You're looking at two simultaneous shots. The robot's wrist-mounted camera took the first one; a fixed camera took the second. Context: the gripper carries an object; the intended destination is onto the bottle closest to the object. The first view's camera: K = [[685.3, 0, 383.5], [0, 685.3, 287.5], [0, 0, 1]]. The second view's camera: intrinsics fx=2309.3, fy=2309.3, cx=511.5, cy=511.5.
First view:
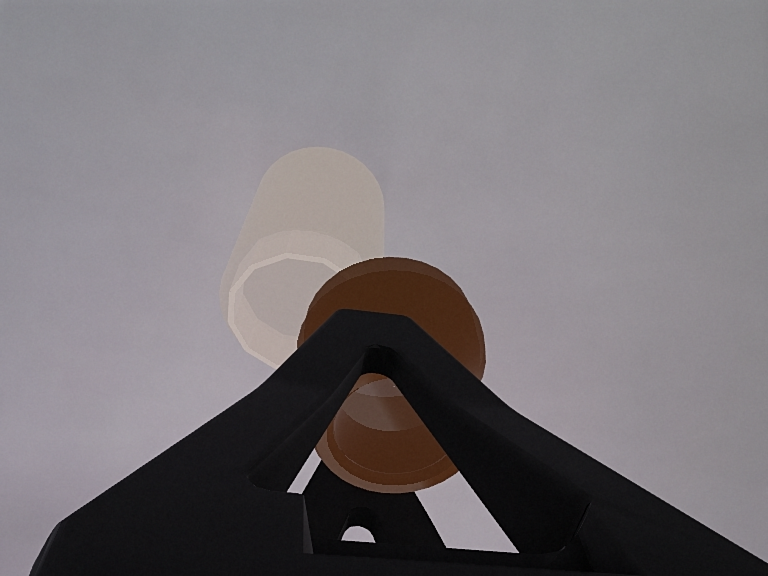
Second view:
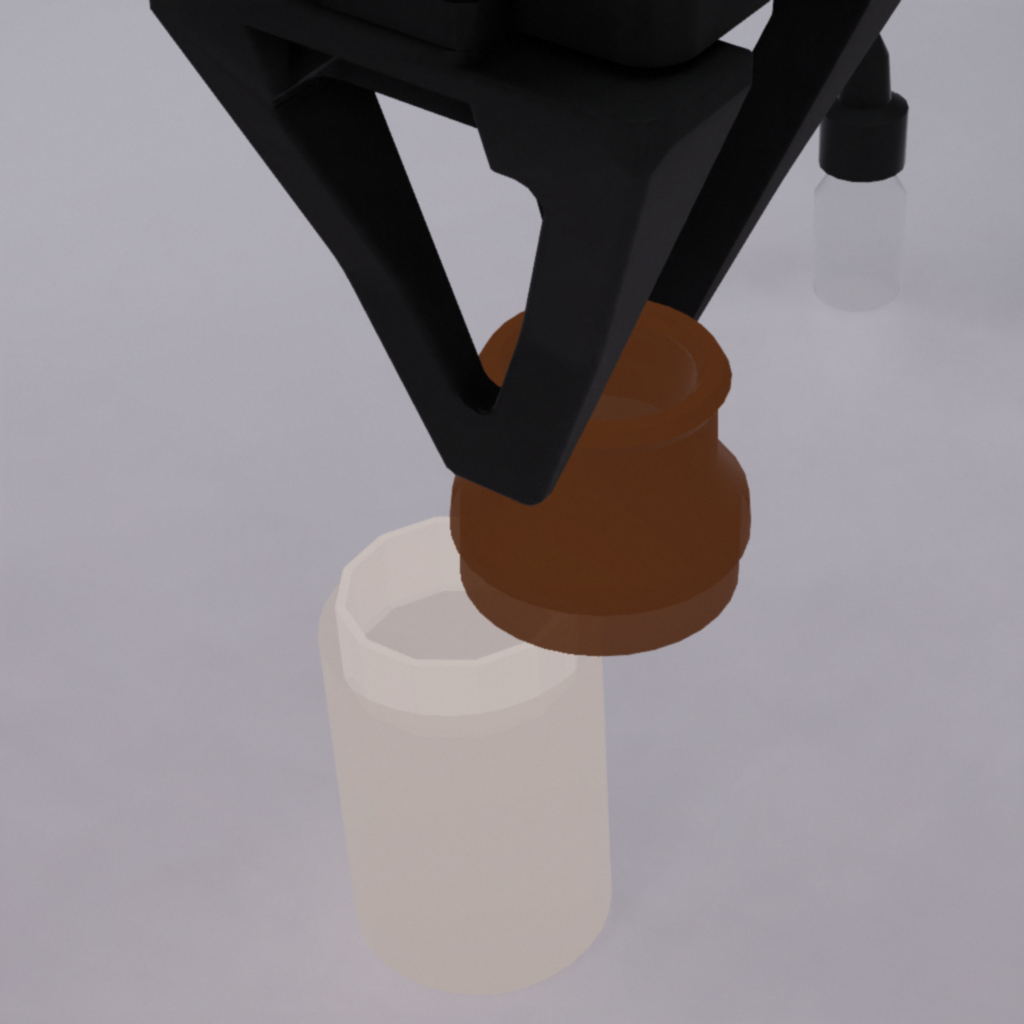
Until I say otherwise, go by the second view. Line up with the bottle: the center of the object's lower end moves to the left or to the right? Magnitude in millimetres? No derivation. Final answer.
Left, 20.3 mm
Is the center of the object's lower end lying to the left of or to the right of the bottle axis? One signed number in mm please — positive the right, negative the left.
20.3
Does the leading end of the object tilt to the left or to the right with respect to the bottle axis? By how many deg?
Left, 3°
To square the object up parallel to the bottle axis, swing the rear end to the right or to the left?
Left
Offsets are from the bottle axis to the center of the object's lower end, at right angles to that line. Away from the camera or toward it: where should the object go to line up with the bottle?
Away from it
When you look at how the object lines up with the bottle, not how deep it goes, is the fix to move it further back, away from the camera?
Yes
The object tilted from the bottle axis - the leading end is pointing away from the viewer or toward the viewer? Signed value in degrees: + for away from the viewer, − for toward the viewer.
1
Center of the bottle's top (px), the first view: (299, 316)
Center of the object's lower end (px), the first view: (389, 331)
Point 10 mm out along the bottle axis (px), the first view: (294, 340)
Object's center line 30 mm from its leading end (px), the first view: (397, 420)
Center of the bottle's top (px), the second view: (456, 588)
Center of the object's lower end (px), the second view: (599, 563)
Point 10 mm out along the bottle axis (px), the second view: (451, 533)
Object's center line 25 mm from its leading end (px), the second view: (602, 416)
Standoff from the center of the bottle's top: 9.3 mm
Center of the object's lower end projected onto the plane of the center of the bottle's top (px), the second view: (601, 615)
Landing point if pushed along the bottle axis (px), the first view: (388, 309)
